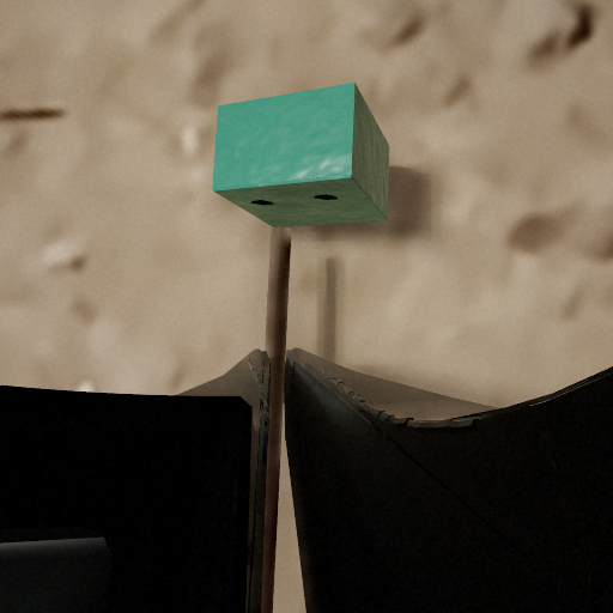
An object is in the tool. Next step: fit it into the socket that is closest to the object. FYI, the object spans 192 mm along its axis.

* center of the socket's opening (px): (261, 202)
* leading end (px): (281, 228)
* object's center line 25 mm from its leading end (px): (275, 337)
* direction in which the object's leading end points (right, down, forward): [0.05, -0.99, 0.10]
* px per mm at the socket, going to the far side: 1.3
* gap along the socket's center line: 6 mm
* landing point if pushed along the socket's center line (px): (283, 204)
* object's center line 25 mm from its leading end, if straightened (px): (276, 337)

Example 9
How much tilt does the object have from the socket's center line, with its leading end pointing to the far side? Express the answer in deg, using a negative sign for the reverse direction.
-1
